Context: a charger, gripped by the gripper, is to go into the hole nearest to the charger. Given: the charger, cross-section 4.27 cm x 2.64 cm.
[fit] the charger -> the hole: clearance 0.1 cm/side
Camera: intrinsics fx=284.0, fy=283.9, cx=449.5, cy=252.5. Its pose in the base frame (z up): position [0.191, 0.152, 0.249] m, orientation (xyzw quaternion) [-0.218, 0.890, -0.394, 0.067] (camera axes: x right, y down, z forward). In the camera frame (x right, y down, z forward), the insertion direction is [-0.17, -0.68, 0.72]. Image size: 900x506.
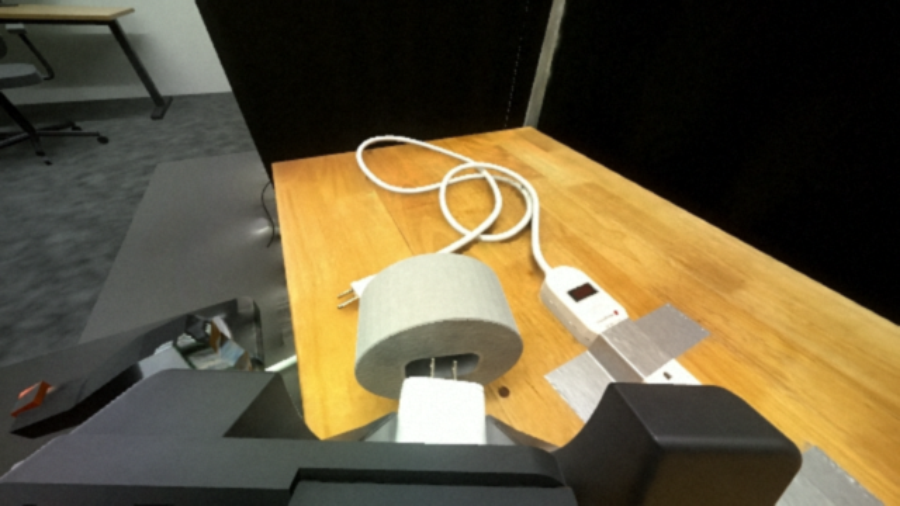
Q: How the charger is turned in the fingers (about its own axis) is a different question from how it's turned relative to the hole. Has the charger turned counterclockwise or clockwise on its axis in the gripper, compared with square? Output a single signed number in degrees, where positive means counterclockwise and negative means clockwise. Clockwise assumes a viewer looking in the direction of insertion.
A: -11

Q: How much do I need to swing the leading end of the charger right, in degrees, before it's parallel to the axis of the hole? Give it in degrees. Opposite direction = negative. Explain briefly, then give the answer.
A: Leading end at (443, 360)
30 mm back along its center line: (441, 418)
If it were straight, that would be at (452, 416)
The difference has a component of 11.2 px left
At about 2.01 px/mm, that's 11.2 / 2.01 = 5.6 mm
Its back end leans asin(5.6 / 30) = 11° that way, so its leading end points right
Final answer: -11

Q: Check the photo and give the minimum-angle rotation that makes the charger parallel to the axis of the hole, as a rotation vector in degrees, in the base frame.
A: [1, 1, 11]

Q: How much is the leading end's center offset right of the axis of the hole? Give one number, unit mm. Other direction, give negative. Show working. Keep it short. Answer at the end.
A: Leading end at (443, 360), hole at (442, 367)
Gap along the axis ≈ 1.3 mm
Pushed straight in, it lands at (443, 357)
Its miss has a component of 2.1 px right
Scale that way ≈ 1.69 px/mm
Offset = 2.1 / 1.69 = 1.2 mm
Final answer: 1.2

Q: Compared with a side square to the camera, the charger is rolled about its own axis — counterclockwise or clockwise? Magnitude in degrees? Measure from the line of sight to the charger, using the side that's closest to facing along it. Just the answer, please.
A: clockwise, 11°

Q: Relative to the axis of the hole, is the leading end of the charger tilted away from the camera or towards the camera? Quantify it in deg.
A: 0°

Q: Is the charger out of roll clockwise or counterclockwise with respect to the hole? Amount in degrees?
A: clockwise, 8°

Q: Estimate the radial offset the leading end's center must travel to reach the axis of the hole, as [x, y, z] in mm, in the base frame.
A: [0.0, 0.0, -12.1]

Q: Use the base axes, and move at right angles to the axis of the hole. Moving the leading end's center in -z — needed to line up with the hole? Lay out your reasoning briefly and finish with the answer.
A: Move right ≈ -1.2 mm, along [-0.81, -0.58, 0.11]
Move away from the camera ≈ 12.1 mm, along [-0.09, -0.06, -0.99]
z: -1.2 × 0.11 + 12.1 × -0.99 = -12.1 mm
Final answer: yes

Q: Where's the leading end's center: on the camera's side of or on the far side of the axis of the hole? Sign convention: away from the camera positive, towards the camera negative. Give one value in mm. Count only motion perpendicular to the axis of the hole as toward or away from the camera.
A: -12.1

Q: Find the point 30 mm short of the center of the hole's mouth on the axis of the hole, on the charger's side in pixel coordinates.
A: (450, 421)

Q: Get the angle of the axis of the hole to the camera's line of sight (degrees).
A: 66°

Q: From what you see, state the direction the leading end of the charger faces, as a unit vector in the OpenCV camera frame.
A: [0.02, -0.70, 0.72]
